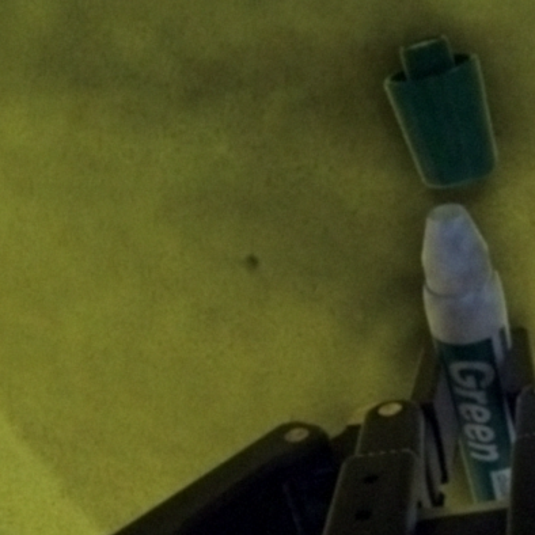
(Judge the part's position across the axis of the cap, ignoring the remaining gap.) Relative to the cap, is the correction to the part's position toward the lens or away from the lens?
Away from the lens
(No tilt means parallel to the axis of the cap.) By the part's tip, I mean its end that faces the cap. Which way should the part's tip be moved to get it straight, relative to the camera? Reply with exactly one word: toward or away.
away
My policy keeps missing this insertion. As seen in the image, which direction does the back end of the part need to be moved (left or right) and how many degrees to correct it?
Right, 5.4 degrees
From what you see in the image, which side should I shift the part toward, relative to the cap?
The right
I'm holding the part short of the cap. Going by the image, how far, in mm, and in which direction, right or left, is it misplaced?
5.3 mm, left
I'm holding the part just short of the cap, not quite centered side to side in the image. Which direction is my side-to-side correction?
Rightward.
